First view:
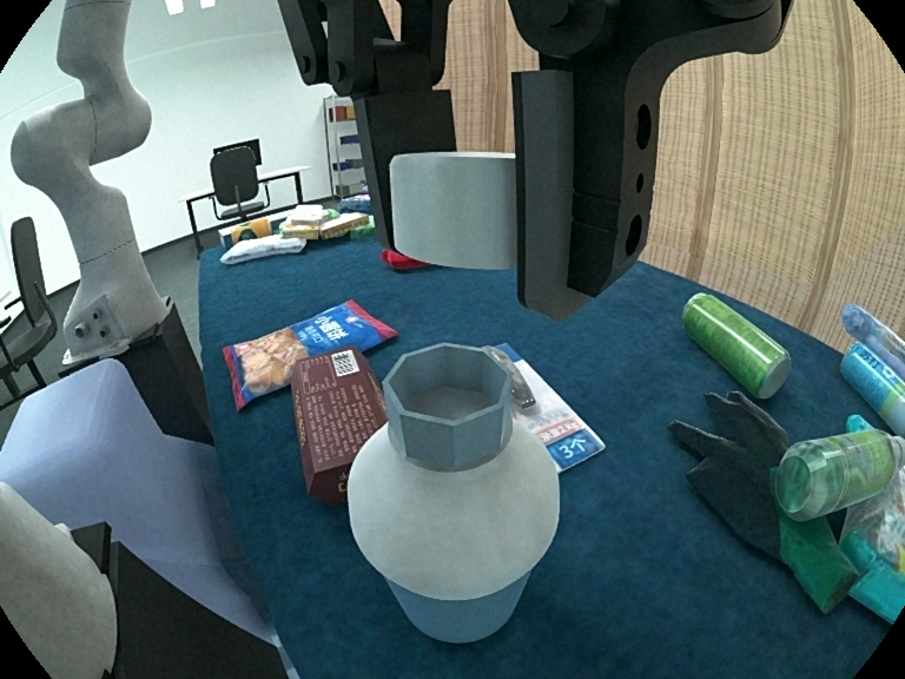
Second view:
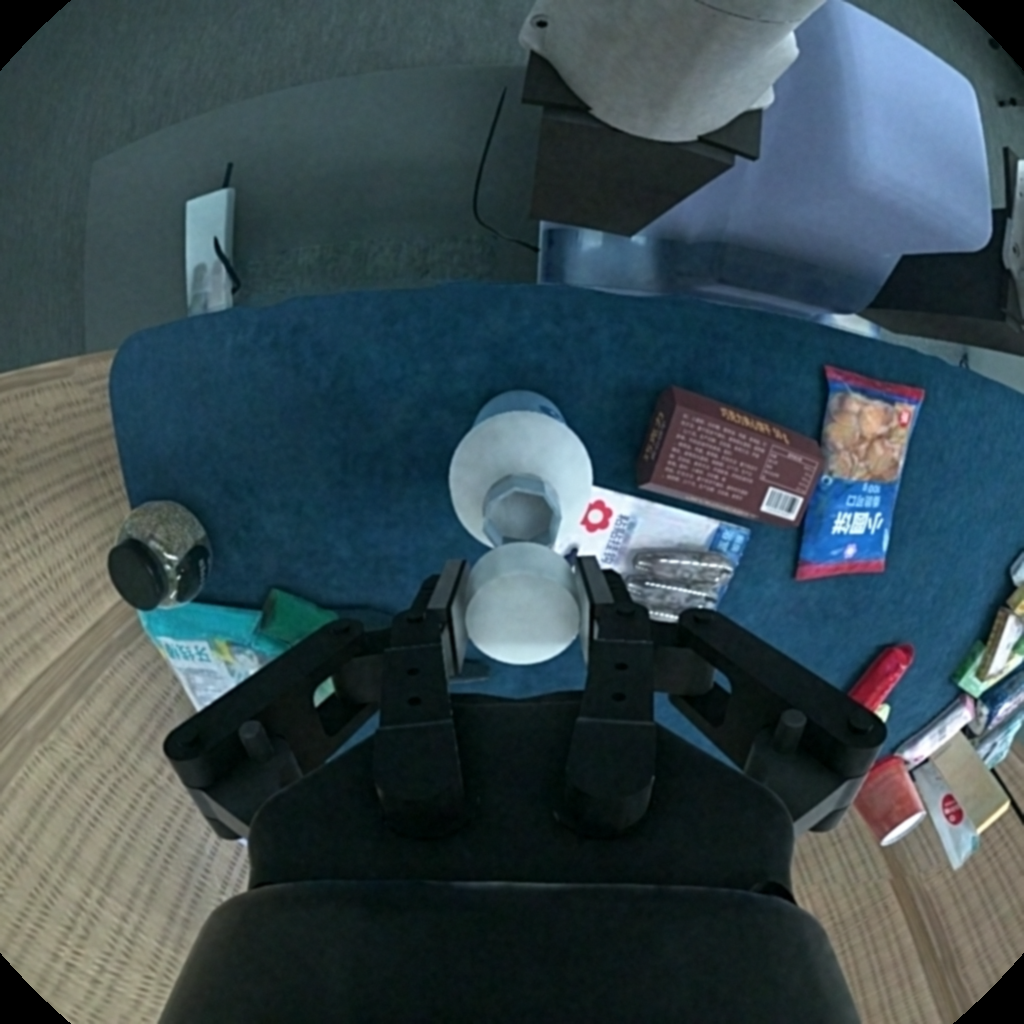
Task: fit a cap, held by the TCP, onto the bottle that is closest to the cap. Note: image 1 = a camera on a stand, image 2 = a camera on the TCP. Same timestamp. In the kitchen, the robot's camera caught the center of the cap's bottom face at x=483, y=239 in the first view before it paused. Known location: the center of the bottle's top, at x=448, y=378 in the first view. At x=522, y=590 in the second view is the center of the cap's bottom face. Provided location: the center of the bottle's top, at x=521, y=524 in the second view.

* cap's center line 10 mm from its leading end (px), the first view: x=484, y=191
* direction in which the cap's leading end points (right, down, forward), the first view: [0.00, 0.86, 0.52]
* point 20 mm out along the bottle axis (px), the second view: x=522, y=548
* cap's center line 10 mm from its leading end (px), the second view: x=522, y=608
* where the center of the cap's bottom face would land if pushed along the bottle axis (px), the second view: x=521, y=548
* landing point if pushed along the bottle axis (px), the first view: x=481, y=361
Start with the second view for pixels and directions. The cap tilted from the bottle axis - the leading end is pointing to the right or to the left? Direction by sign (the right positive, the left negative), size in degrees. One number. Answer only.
0
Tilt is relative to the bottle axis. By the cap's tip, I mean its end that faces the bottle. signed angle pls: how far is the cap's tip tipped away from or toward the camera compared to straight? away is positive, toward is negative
-2°
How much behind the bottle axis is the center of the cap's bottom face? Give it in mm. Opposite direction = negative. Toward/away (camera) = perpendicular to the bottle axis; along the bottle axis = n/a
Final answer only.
+10.0
